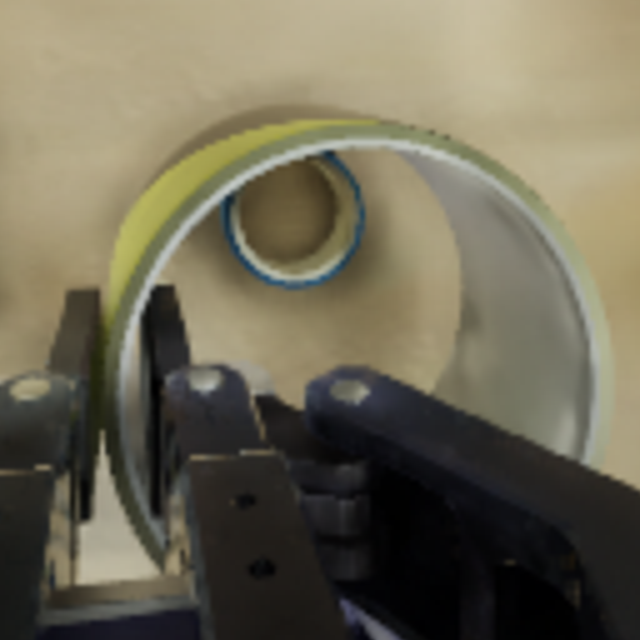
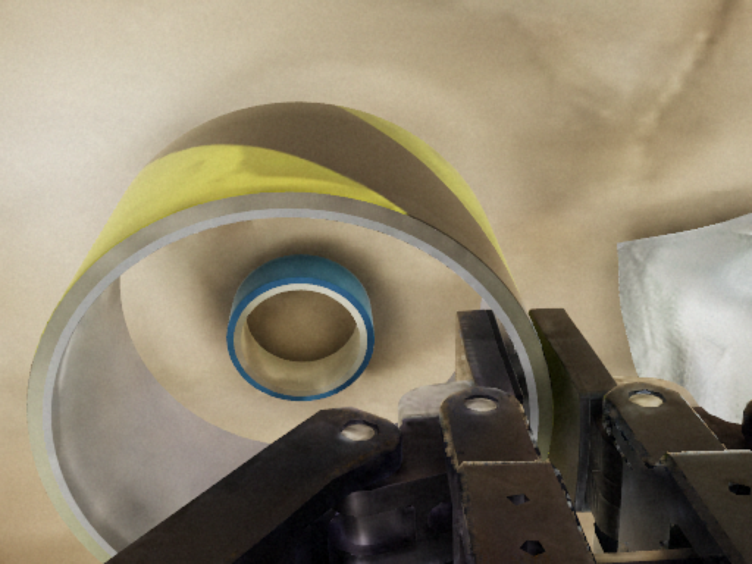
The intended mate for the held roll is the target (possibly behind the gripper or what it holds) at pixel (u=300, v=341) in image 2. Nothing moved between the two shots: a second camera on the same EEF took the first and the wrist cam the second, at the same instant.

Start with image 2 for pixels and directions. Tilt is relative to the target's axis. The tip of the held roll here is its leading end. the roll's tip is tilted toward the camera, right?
no

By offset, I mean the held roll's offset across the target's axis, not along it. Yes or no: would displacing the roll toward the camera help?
No
